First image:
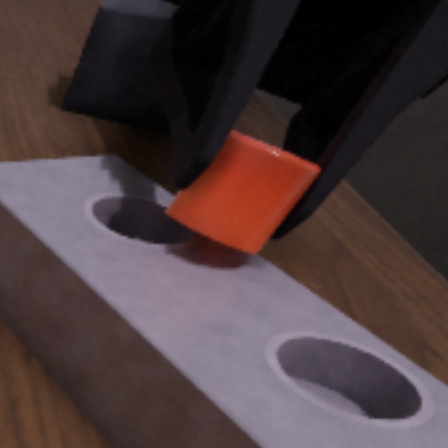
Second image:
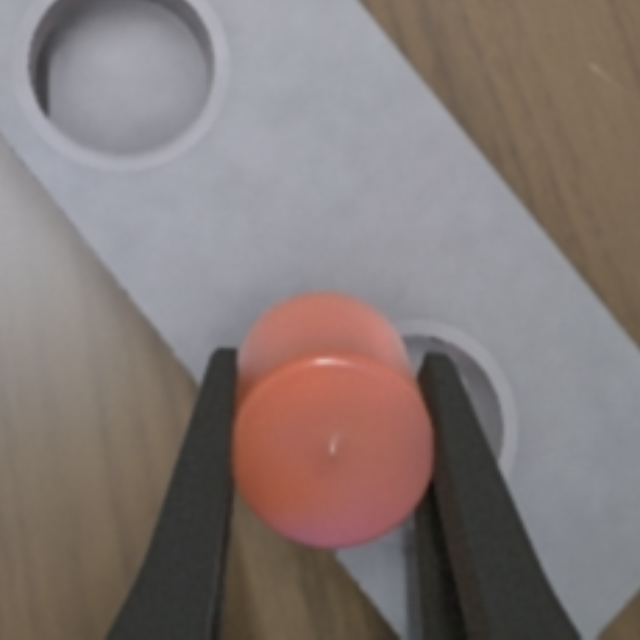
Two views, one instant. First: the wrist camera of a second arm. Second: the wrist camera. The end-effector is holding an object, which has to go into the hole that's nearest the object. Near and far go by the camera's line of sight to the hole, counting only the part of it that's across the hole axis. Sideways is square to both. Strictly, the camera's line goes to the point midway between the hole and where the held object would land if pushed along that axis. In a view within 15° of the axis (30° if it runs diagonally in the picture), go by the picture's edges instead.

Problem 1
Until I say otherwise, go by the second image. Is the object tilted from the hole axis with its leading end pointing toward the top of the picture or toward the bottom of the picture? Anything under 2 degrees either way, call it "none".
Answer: up
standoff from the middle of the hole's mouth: 5 mm
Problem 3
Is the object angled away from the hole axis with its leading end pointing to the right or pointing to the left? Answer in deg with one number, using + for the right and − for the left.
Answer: 10
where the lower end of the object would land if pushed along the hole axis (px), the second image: [314, 371]
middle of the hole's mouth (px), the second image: [416, 430]
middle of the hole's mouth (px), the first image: [141, 219]
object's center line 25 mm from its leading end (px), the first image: [271, 148]
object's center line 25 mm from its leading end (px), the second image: [332, 453]
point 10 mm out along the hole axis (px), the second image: [438, 443]
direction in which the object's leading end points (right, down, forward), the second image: [0.01, -0.09, 1.00]
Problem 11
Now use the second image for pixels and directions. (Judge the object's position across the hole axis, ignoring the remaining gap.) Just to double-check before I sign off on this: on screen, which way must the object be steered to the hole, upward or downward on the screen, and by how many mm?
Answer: Downward, 10 mm
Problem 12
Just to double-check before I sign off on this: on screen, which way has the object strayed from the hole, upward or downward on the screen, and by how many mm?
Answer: Upward, 10 mm
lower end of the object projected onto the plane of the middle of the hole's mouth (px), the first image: [200, 247]
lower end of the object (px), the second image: [322, 376]
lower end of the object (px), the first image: [209, 231]
